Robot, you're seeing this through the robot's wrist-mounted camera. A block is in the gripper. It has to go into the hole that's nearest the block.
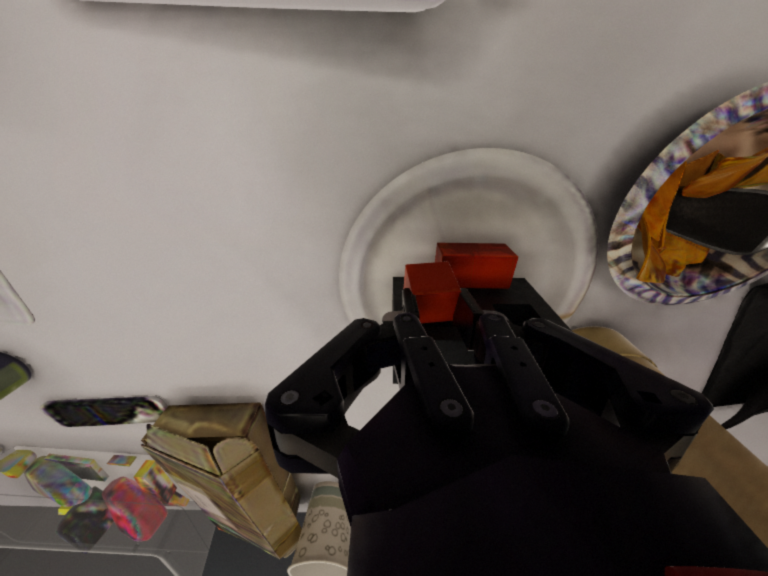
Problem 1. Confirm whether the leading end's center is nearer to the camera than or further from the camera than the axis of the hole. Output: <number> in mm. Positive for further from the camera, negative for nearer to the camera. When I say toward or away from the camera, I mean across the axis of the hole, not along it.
-8.8
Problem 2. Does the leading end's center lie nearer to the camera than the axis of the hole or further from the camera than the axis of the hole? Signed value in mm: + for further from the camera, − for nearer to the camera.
-8.8
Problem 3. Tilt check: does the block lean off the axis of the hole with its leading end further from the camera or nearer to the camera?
further
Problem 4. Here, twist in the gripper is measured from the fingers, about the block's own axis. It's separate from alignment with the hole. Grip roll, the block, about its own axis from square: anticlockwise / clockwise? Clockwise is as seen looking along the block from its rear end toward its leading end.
anticlockwise
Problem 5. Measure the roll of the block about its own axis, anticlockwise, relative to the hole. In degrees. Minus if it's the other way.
8
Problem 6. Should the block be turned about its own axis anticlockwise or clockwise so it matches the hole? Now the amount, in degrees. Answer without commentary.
8° clockwise
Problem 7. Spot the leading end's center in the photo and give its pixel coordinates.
(426, 306)
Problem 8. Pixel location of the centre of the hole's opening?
(436, 314)
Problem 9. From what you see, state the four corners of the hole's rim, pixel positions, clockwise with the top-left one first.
(414, 303), (453, 303), (461, 326), (417, 326)
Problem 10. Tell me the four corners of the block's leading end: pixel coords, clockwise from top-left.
(402, 293), (441, 290), (452, 321), (409, 325)
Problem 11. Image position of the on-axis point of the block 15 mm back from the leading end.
(429, 292)
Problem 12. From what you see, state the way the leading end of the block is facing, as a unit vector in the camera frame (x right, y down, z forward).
[0.00, 0.69, 0.72]
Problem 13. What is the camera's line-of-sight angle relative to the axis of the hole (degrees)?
55
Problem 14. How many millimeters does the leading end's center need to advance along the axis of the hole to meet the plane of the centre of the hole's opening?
11.4 mm
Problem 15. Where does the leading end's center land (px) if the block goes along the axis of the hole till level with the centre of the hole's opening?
(425, 320)
